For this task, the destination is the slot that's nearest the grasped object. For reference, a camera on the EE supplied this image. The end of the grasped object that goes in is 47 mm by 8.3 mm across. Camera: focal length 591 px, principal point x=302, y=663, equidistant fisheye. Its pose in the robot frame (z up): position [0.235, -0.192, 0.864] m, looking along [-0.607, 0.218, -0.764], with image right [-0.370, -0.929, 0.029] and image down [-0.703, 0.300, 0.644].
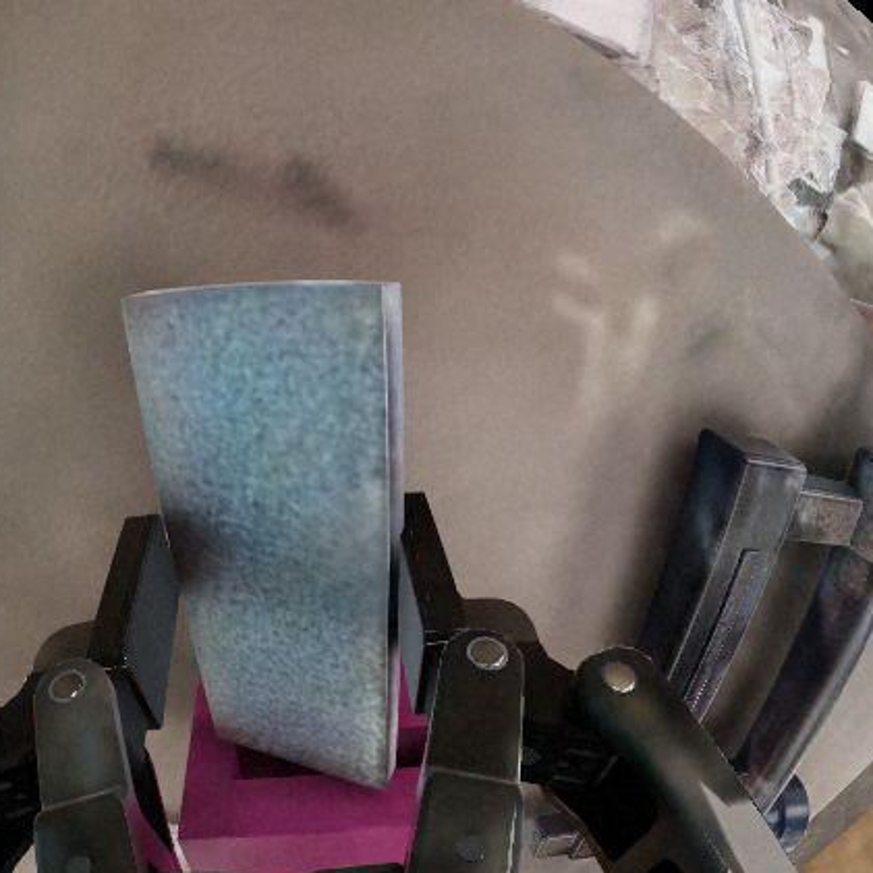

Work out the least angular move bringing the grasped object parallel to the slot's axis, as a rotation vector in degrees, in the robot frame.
[0, 0, 0]
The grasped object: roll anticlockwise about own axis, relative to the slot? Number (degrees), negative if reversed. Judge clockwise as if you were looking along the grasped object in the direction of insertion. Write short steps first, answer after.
Across its leading end, its midline runs from x=224, y=727 to x=390, y=779
Matched to the slot, that would run from x=212, y=758 to x=394, y=745
So it's rolled about 27° clockwise
Final answer: -27
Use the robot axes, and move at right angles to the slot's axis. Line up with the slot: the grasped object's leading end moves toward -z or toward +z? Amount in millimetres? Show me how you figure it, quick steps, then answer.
Move to the right ≈ 8.0 mm, along [-0.30, -0.95, -0.01]
Move away from the viewer ≈ 0.1 mm, along [0.00, 0.01, -1.00]
z: 8.0 × -0.01 + 0.1 × -1.0 = -0.2 mm
Final answer: 0.2 mm -z
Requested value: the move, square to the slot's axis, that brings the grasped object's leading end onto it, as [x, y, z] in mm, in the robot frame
[-2.4, -7.6, -0.2]
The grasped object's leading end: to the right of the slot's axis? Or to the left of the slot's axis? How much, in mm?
8.0 mm left
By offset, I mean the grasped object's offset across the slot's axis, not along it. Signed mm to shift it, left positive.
-8.0 mm
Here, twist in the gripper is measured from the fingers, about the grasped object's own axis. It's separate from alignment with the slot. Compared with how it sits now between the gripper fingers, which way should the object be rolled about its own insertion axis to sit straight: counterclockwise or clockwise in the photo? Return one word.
counterclockwise
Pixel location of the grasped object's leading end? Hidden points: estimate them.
x=303, y=753
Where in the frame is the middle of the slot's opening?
x=334, y=752
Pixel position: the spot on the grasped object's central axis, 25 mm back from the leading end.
x=294, y=679
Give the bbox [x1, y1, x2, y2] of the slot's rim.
[231, 725, 441, 780]
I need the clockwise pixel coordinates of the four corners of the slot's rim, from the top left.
x=233, y=739, x=431, y=725, x=441, y=764, x=231, y=780
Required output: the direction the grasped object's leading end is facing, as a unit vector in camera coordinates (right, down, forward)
[0.07, 0.76, 0.65]
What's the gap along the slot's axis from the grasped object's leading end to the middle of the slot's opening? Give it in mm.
1.0 mm
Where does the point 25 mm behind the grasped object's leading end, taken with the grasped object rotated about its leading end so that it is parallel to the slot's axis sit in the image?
x=295, y=679
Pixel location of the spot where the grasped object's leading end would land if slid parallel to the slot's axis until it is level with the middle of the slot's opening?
x=303, y=755
